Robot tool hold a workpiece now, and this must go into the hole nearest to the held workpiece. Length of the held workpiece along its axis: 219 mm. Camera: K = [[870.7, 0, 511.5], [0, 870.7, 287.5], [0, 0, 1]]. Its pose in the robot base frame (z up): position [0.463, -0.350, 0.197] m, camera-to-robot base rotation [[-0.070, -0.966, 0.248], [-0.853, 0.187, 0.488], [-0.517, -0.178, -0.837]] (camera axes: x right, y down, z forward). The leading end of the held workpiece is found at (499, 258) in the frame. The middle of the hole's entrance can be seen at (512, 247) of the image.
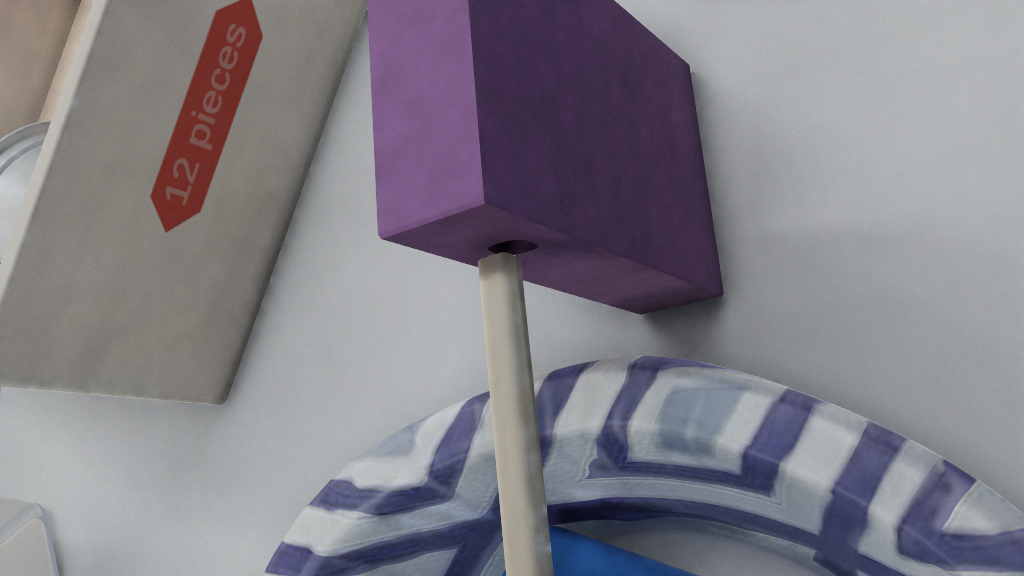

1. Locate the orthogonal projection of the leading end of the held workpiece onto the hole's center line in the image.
(514, 264)

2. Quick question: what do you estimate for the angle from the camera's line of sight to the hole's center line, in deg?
73°

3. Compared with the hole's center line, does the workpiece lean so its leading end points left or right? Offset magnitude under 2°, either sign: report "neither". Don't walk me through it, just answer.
neither

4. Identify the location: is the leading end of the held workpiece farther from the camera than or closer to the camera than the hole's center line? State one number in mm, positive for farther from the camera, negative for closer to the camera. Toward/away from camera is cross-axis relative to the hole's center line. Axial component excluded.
-3.3

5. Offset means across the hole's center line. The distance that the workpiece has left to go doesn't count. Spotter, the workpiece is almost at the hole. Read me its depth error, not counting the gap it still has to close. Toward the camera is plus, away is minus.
+3.3 mm

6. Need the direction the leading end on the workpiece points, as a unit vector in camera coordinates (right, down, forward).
[-0.10, -0.95, 0.30]

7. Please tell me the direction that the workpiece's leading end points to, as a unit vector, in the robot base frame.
[1.00, 0.05, -0.03]

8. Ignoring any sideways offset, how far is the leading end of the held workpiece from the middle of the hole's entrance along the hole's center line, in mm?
2.4 mm

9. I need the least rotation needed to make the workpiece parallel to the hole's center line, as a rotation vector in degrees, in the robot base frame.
[0, -2, -2]

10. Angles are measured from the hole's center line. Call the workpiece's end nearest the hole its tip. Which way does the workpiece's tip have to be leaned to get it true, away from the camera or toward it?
Toward

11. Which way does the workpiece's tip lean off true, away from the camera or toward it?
Away

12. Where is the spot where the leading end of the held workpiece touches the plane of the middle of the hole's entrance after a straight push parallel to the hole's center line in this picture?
(497, 241)
